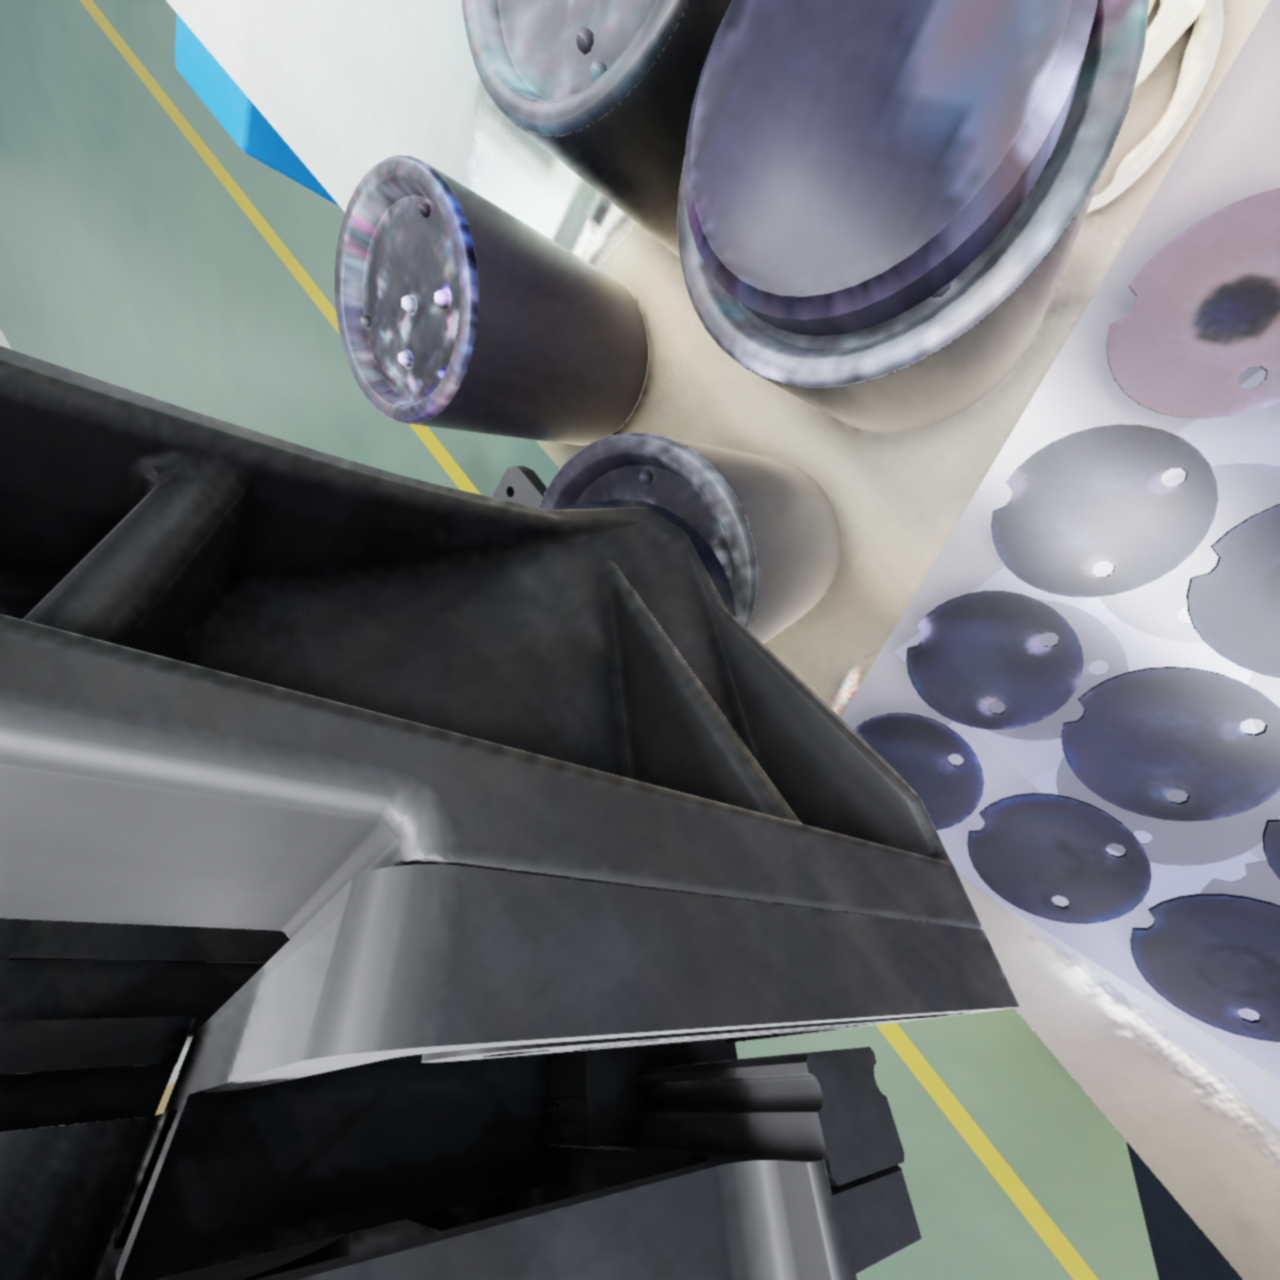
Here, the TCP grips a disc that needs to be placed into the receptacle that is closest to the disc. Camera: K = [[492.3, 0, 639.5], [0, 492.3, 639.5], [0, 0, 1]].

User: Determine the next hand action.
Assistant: Swing the disc's rear end 5° up in the image and 3° farther from the camera, pivoting on its leading end. Move the disc 10 mm up in the image and 2 mm farther from the camera. Then push it straight in.
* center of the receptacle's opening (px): (624, 576)
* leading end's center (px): (628, 615)
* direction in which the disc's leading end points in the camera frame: [0.48, -0.30, 0.82]
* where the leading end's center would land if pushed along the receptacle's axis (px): (639, 611)
